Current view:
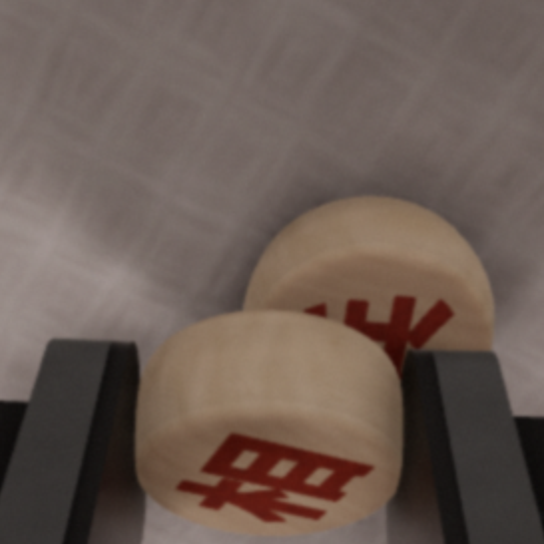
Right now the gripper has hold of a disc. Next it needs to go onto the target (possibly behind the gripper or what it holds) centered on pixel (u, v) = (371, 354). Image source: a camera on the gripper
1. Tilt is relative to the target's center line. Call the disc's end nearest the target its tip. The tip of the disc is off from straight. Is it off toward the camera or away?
toward

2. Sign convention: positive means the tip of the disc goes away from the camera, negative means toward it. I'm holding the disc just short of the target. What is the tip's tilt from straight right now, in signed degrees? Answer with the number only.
-18

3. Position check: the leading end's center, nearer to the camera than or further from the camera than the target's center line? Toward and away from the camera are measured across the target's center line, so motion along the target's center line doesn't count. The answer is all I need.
Nearer

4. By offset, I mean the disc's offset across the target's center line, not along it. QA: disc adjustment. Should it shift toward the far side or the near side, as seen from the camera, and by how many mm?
Far side, 1.3 mm

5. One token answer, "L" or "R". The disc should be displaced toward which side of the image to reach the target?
R
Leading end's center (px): (270, 379)
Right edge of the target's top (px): (494, 347)
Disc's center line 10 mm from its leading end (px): (268, 476)
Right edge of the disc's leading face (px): (399, 376)
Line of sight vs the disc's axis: 57 degrees
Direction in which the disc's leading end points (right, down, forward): [0.04, -0.83, 0.56]
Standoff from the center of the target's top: 4.6 mm
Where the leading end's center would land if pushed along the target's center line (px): (270, 349)
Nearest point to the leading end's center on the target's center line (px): (374, 385)
